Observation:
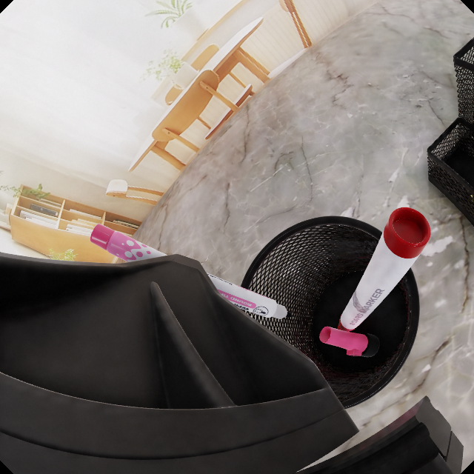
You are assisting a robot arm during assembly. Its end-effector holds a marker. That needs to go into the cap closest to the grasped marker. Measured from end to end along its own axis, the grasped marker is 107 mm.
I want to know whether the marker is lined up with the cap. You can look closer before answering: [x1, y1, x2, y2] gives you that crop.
[230, 250, 370, 390]
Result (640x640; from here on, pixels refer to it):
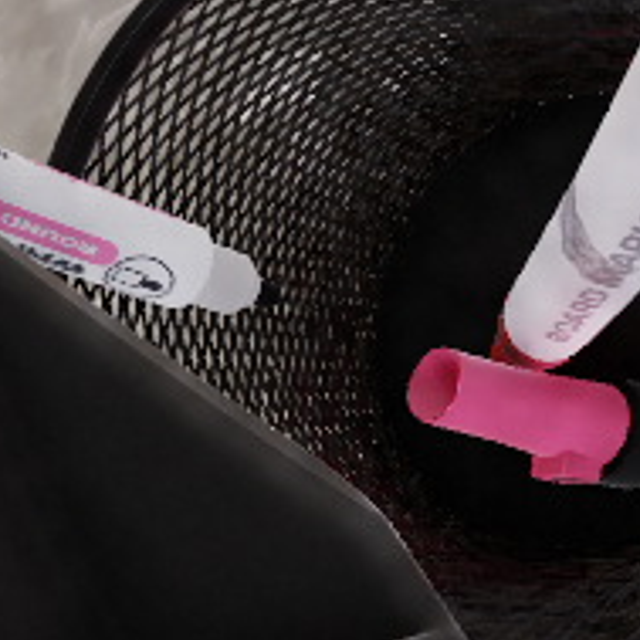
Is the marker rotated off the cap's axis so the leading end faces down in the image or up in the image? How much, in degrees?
0 deg
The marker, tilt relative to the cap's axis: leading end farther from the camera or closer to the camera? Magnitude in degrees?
8 deg farther
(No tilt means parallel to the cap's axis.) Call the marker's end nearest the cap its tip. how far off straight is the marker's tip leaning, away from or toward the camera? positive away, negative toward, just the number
+8°
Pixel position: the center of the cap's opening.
(433, 384)
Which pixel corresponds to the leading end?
(282, 300)
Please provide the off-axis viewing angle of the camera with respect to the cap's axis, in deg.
49
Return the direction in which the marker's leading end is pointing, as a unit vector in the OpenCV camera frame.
[0.85, 0.43, 0.32]
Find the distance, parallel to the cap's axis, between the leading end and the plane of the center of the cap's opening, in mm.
28.0 mm
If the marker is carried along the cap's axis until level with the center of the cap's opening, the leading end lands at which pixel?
(446, 353)
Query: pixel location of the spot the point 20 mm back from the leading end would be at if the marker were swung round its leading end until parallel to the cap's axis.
(140, 250)
